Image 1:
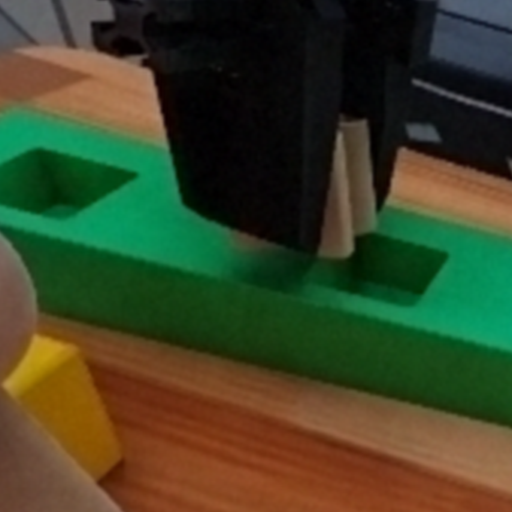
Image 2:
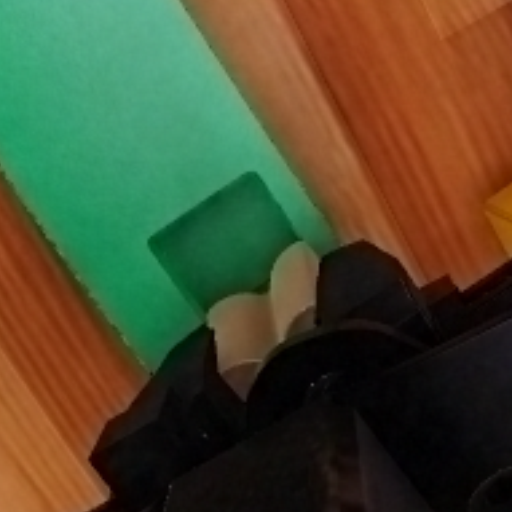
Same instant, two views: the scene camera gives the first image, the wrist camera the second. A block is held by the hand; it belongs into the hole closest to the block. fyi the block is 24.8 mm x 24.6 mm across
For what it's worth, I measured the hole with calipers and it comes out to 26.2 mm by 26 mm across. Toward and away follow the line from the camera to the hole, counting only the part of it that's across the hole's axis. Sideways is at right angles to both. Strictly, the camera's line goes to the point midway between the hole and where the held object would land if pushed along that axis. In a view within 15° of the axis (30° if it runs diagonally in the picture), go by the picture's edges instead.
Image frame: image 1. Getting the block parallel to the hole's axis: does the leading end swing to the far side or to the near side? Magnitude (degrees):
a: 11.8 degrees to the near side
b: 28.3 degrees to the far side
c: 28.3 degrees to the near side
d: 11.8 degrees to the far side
d
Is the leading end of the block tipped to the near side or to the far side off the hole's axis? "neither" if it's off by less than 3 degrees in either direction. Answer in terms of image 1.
near side
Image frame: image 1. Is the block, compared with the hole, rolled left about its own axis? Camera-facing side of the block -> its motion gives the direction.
no
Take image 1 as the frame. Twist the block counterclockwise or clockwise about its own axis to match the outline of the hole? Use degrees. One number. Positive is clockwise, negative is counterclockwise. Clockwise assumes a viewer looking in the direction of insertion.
+8.1
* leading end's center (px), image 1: (308, 236)
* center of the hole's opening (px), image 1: (379, 265)
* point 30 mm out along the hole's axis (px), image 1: (371, 142)
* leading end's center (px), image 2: (292, 316)
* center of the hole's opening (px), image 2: (235, 257)
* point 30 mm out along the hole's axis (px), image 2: (260, 303)
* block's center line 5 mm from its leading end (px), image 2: (294, 328)
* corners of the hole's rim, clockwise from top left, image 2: (143, 241), (253, 166), (324, 271), (218, 343)
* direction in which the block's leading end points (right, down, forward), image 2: [-0.14, -0.22, 0.97]
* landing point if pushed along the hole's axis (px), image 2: (287, 308)
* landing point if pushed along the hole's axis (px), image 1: (311, 254)
